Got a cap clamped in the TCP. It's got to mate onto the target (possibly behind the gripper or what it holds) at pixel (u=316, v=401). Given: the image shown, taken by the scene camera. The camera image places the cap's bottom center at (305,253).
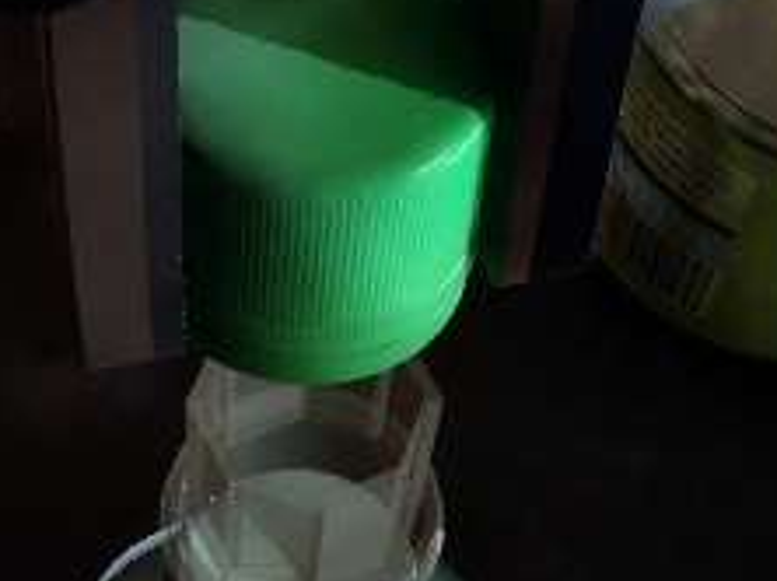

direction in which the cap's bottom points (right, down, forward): [-0.18, 0.54, 0.82]
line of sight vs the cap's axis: 37.8°
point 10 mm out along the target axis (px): (323,336)
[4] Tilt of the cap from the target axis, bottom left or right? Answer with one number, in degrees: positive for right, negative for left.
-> 1.4
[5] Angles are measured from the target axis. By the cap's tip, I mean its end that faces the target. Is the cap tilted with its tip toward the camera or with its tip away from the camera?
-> It's tilted 3.5° with its tip toward the camera.
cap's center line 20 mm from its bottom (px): (314,74)
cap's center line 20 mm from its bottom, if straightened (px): (320,89)
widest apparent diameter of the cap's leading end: 327 px
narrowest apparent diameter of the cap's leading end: 254 px
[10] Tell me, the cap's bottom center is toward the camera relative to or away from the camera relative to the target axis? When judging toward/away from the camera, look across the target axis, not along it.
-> away
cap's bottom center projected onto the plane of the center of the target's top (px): (298,338)
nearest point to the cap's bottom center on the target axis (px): (325,318)
